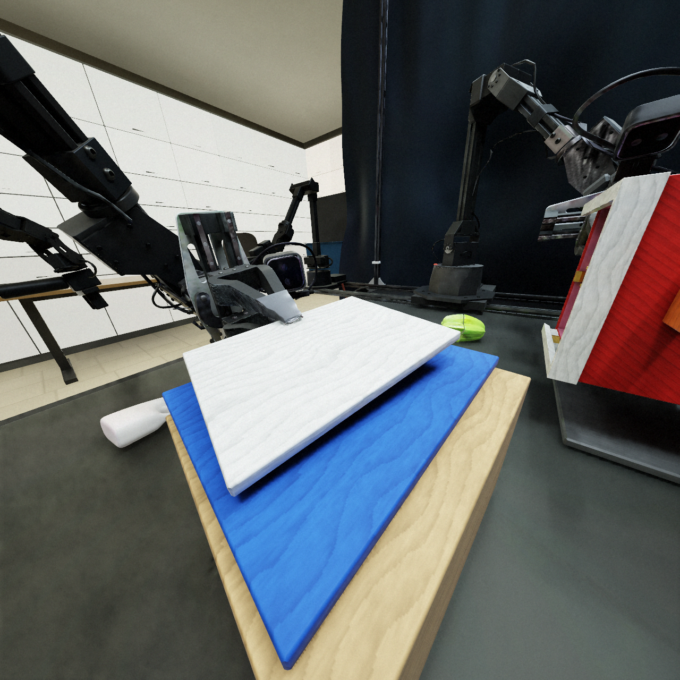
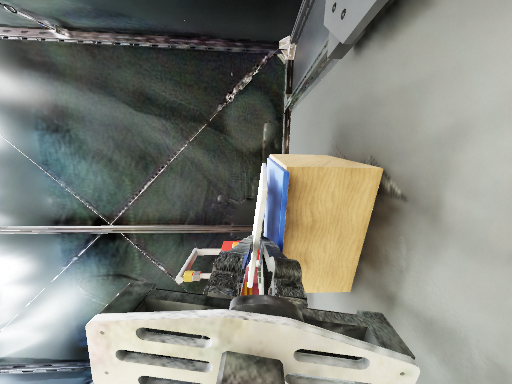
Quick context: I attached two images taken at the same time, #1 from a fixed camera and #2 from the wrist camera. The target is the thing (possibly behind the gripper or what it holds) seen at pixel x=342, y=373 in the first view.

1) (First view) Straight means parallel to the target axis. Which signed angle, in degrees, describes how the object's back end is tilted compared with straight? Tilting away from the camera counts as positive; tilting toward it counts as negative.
-7°
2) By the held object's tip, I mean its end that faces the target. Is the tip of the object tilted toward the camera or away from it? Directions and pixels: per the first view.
away
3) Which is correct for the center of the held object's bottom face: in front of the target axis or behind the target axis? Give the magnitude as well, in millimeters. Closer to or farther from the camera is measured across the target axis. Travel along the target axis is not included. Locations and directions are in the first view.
3.3 mm behind
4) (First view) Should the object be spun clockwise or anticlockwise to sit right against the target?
anticlockwise
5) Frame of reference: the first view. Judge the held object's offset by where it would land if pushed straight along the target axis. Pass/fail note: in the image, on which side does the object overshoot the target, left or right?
Left
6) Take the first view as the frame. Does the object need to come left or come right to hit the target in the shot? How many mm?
Right, 11.1 mm
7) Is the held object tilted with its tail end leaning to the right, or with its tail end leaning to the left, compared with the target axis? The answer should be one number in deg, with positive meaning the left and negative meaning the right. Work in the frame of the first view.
+1
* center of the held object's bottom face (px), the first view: (322,350)
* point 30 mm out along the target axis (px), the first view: (340,327)
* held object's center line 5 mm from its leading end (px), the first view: (322,343)
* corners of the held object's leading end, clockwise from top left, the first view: (185,361), (352,301), (459,339), (233,500)
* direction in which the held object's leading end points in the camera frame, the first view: [0.07, 0.87, 0.50]
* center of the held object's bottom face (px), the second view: (259,220)
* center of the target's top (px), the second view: (269,221)
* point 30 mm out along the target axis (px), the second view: (248,221)
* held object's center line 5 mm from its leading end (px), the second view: (256,220)
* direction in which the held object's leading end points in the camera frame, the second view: [0.99, 0.13, 0.01]
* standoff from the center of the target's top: 14.7 mm
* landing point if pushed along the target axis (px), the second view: (270,220)
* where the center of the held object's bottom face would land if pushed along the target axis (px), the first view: (324,371)
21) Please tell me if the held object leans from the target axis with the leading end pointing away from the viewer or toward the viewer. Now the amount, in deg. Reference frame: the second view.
1 degree toward
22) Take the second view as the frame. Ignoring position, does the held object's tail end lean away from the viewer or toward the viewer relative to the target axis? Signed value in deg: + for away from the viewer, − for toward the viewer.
+1
